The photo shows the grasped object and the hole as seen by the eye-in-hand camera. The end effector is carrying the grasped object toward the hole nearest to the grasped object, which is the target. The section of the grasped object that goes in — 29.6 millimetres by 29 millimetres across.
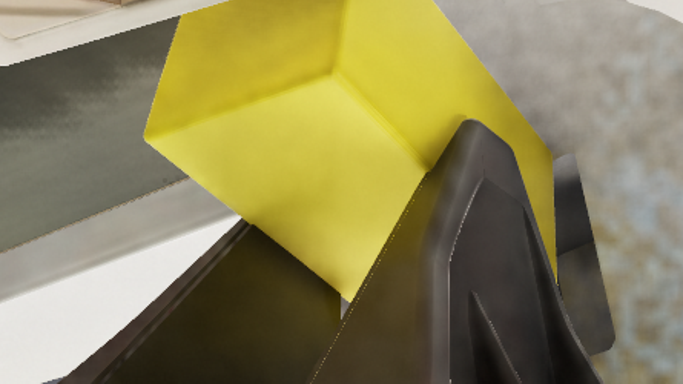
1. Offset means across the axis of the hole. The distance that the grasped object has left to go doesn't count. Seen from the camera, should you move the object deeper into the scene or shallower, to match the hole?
Shallower

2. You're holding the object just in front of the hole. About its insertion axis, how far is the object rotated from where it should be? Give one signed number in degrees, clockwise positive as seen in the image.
+2°

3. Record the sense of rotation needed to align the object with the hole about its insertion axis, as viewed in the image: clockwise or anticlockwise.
anticlockwise

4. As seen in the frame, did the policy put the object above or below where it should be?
Above

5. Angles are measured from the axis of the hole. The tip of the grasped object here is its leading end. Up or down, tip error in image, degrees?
Down 19°

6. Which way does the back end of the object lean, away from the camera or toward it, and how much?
Toward the camera, 7 degrees.
